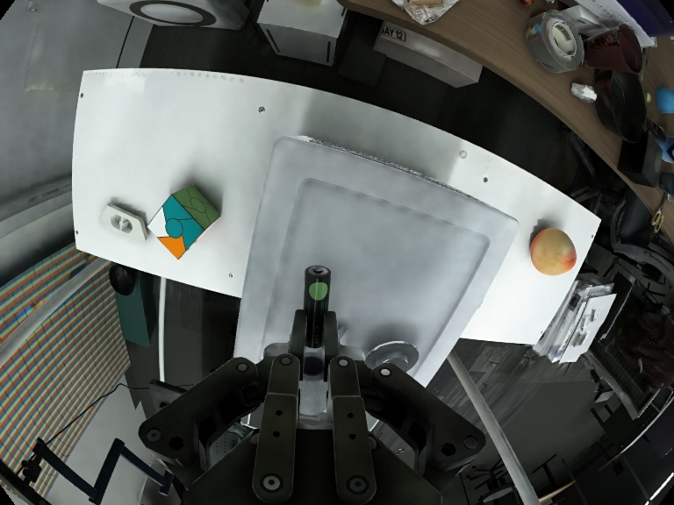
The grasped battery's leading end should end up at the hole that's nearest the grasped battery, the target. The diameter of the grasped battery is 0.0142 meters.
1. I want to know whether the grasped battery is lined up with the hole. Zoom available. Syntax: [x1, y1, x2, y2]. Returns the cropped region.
[230, 260, 370, 400]
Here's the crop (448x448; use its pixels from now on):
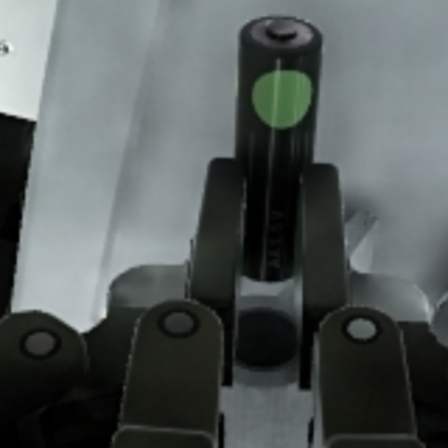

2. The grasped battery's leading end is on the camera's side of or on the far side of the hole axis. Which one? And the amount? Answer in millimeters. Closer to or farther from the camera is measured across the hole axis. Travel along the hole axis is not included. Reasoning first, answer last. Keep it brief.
Leading end at (267, 260), hole at (262, 338)
Gap along the axis ≈ 13.6 mm
Pushed straight in, it lands at (264, 310)
Its miss has a component of 28.8 px away from the camera
Scale that way ≈ 3.56 px/mm
Offset = 28.8 / 3.56 = 8.1 mm
So: 8.1 mm to the far side

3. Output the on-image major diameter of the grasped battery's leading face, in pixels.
74

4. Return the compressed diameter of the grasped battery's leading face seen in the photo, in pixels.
48

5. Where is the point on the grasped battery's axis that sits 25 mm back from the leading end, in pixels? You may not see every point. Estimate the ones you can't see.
(273, 155)

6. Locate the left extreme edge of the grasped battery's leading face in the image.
(231, 257)

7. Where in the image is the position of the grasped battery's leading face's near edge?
(266, 285)

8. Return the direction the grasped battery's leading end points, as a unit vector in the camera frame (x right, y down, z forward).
[-0.09, 0.91, 0.40]

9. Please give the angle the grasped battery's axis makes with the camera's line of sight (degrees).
48

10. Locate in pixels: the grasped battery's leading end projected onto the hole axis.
(265, 289)
